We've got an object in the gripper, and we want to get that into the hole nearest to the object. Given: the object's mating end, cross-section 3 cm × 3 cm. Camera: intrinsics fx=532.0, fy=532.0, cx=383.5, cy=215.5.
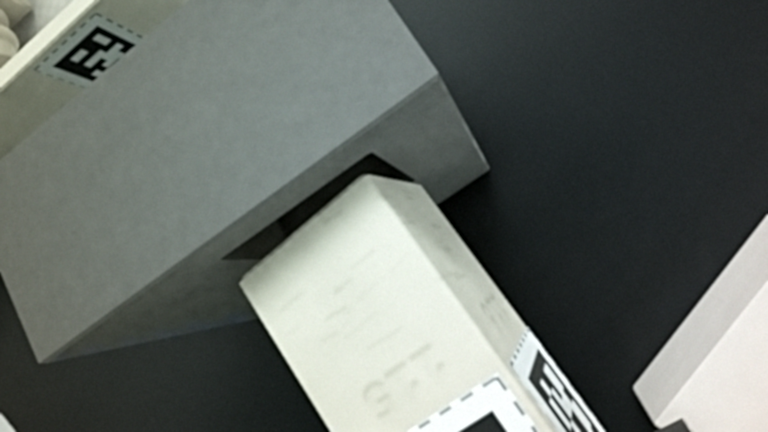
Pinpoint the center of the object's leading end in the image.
[336, 227]
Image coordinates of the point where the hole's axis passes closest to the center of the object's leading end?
[335, 226]
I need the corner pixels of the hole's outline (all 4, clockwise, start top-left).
[218, 259], [371, 151], [415, 180], [299, 259]
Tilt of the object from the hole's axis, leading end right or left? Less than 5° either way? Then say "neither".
neither
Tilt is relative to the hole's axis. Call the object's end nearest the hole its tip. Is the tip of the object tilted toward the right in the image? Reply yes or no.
no
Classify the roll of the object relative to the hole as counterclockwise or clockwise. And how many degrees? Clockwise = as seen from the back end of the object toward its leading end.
5.9° counterclockwise
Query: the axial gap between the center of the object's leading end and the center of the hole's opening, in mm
2.5
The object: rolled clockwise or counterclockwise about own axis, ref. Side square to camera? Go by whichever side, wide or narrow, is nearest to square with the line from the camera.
Counterclockwise
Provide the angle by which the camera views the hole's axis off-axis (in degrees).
74.4
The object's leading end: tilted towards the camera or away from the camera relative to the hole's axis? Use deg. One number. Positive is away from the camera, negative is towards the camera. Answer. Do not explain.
+0.1
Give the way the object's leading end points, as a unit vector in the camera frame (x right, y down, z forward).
[-0.57, -0.80, 0.21]
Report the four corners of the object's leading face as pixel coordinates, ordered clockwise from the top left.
[235, 281], [364, 171], [419, 182], [317, 266]
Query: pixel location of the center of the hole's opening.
[329, 215]
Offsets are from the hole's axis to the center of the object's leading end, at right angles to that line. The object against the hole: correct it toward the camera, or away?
toward the camera
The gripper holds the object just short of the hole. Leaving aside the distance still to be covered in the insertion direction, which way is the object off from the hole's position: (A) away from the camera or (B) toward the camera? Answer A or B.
A
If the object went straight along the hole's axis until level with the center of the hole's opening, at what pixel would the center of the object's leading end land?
[330, 216]
